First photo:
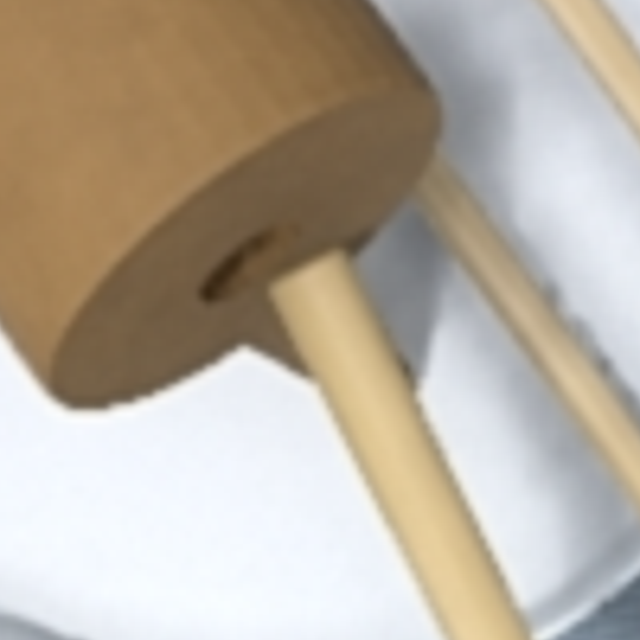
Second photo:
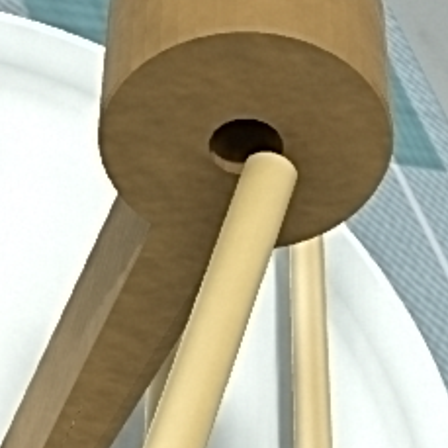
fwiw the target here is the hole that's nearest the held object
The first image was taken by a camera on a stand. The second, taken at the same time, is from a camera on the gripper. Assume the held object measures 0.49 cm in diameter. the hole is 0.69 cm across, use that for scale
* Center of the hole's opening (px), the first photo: (250, 263)
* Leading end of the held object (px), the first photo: (303, 263)
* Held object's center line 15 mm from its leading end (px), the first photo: (420, 498)
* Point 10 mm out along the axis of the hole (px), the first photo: (352, 406)
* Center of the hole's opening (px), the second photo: (245, 147)
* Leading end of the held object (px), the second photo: (273, 165)
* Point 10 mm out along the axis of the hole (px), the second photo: (245, 221)
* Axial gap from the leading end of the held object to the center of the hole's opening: 2.1 mm
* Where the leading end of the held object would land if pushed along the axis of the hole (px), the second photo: (272, 150)
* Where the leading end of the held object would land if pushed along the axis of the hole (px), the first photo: (282, 233)
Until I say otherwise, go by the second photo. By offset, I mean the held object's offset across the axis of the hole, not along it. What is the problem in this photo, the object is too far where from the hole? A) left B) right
B
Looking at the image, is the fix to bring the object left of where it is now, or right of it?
The fix is to bring it left.
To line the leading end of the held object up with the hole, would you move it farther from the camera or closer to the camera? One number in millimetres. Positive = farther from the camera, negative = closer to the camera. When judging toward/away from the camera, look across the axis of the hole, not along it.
-0.4
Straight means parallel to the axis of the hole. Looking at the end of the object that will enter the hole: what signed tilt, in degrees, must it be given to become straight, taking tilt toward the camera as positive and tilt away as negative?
-12°
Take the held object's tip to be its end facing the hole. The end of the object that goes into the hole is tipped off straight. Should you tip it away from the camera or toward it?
away
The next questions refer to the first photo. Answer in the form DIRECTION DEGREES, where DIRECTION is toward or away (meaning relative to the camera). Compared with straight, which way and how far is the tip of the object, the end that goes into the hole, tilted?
toward 18
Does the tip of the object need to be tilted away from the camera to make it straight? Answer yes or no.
yes
